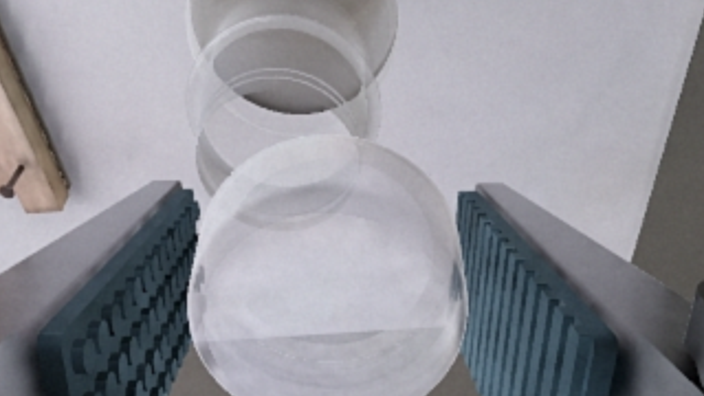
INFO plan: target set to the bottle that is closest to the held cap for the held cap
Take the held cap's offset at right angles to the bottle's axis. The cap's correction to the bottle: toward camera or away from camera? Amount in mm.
Away from camera, 3.9 mm.
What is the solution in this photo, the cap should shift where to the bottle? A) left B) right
A
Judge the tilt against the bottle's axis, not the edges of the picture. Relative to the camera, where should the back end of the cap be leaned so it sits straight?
Away from the camera
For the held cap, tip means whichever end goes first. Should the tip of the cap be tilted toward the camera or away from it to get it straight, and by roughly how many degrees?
Toward the camera, 14°
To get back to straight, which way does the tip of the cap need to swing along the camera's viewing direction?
Toward the camera
